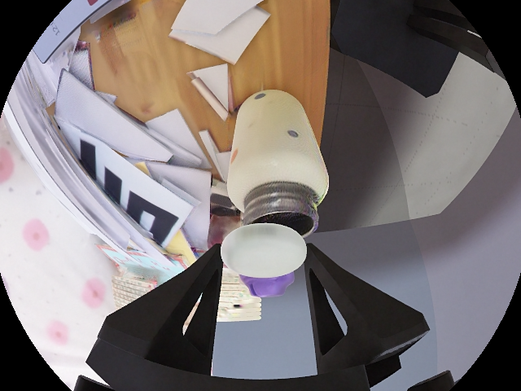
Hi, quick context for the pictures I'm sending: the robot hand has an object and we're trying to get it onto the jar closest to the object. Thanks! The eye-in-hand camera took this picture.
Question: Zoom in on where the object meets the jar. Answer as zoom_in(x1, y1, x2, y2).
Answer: zoom_in(160, 180, 340, 360)
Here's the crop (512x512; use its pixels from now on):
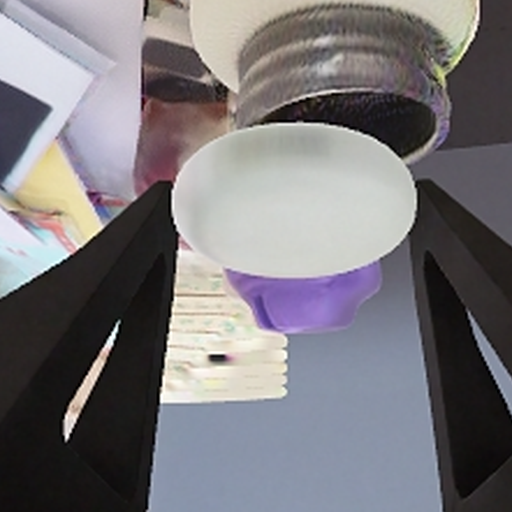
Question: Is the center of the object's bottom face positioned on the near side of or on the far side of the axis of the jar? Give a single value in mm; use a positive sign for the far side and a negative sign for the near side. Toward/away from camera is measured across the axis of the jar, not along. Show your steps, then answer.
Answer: Leading end at (293, 180), jar at (345, 140)
Gap along the axis ≈ 9.6 mm
Pushed straight on, it lands at (292, 141)
Its miss has a component of 2.2 px to the near side
Scale that way ≈ 1.93 px/mm
Offset = 2.2 / 1.93 = 1.1 mm
So: -1.1
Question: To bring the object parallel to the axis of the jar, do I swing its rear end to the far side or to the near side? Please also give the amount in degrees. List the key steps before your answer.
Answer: If it were straight, the object would be seen about 68° from end-on
It's seen about 59° from end-on
Its rear end leans 68 - 59 = 9° to the near side, so its leading end points to the far side
So: 9° to the far side
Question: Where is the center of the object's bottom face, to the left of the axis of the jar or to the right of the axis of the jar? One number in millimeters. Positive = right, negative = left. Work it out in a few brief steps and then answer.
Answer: Leading end at (293, 180), jar at (345, 140)
Gap along the axis ≈ 9.6 mm
Pushed straight on, it lands at (292, 141)
Its miss has a component of 52.9 px left
Scale that way ≈ 4.46 px/mm
Offset = 52.9 / 4.46 = 11.9 mm
So: -11.9
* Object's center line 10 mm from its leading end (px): (294, 222)
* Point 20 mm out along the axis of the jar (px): (351, 225)
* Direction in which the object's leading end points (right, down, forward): [0.00, -0.70, 0.72]
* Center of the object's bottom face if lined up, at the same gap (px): (348, 180)
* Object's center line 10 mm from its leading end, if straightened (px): (294, 225)
